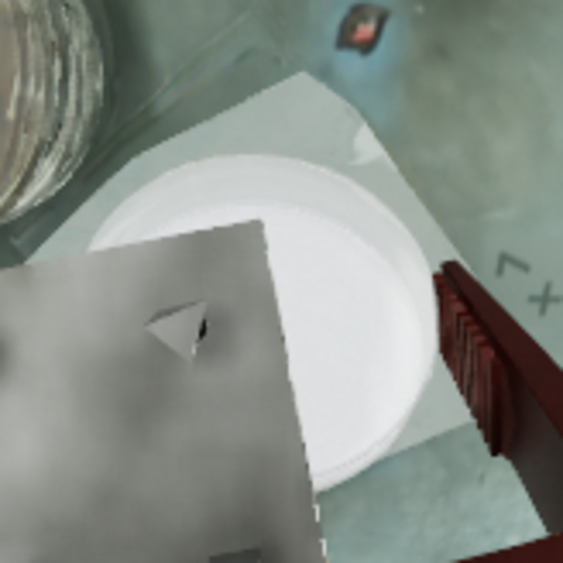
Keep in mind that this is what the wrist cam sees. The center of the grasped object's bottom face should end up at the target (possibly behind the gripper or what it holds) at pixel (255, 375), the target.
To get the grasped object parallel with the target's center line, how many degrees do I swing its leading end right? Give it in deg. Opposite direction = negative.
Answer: 1
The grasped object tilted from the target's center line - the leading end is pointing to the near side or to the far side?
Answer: near side
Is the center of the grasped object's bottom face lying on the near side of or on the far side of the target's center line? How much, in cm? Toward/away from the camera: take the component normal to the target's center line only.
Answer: 1.34 cm to the near side
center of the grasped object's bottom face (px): (255, 340)
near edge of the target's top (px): (262, 205)
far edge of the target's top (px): (250, 502)
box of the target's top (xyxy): [85, 207, 426, 501]
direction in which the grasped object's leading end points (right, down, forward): [-0.05, -0.35, 0.93]
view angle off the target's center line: 31°
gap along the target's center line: 0.68 cm
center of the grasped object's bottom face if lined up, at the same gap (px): (254, 389)
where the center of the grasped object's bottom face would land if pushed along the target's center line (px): (255, 326)
